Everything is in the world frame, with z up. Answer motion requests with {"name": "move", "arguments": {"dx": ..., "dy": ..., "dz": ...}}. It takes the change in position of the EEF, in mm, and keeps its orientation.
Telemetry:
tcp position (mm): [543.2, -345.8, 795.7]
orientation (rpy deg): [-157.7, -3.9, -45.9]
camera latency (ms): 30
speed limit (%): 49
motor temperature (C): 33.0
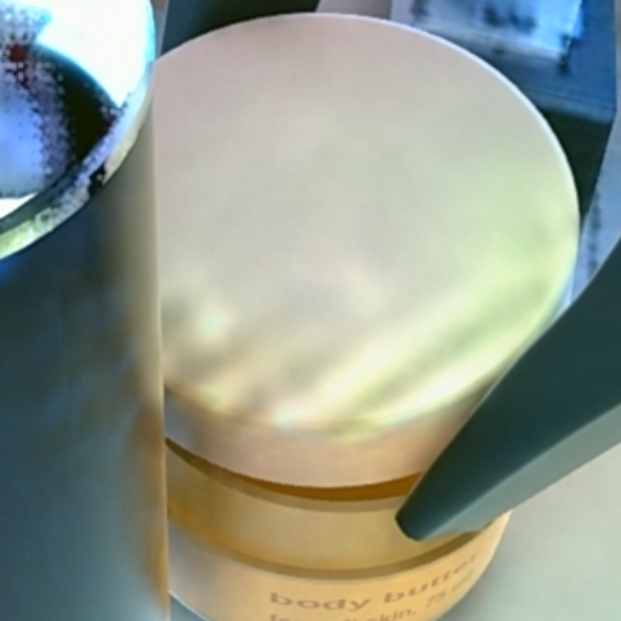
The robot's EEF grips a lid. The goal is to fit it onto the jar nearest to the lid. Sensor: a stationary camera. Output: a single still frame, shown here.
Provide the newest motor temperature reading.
33.0 C
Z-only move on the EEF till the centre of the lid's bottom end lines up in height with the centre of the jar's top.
{"name": "move", "arguments": {"dx": 0.0, "dy": 0.0, "dz": -11.7}}
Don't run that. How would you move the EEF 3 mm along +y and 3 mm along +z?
{"name": "move", "arguments": {"dx": 0.0, "dy": 3.0, "dz": 3.0}}
